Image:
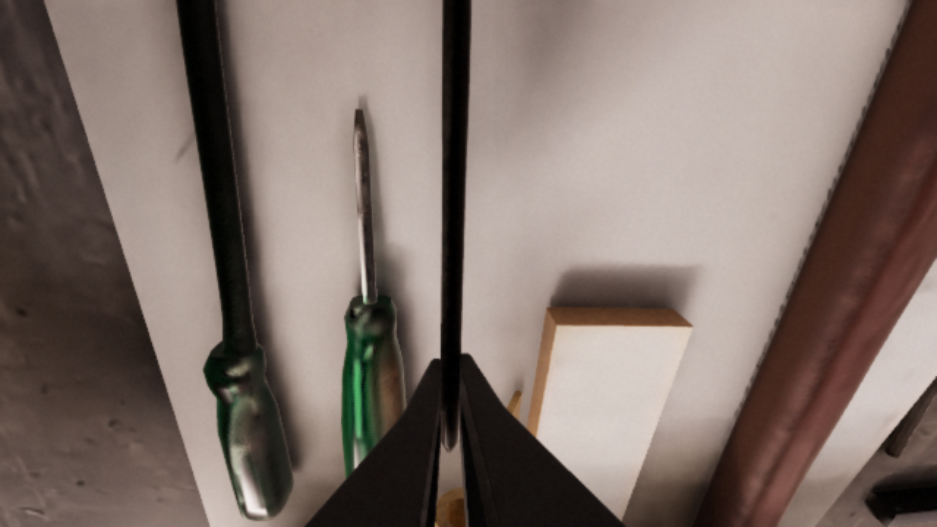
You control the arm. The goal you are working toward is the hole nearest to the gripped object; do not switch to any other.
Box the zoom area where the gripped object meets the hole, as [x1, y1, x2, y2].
[350, 327, 550, 527]
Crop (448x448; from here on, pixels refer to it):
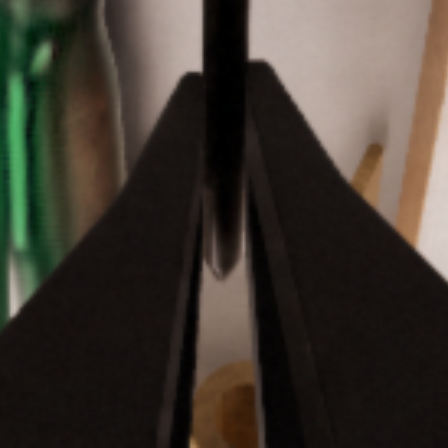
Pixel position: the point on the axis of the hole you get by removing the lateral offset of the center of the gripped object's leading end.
[249, 318]
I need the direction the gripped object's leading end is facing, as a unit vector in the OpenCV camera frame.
[-0.03, 0.96, 0.29]
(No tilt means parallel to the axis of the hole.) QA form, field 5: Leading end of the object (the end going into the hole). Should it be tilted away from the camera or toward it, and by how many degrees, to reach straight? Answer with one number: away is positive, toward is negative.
6°
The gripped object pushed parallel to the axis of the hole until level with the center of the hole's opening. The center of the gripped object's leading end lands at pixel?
[220, 371]
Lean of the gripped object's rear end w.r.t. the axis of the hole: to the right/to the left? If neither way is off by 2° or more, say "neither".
neither
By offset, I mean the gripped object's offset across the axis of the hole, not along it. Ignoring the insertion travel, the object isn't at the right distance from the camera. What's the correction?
Bring it closer to the camera.
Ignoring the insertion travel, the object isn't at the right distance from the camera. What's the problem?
It's too far from the camera.
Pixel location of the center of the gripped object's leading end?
[222, 277]
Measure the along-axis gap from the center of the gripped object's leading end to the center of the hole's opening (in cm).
2.19 cm
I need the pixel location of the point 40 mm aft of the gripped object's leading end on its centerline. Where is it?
[225, 48]
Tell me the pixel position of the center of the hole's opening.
[245, 415]
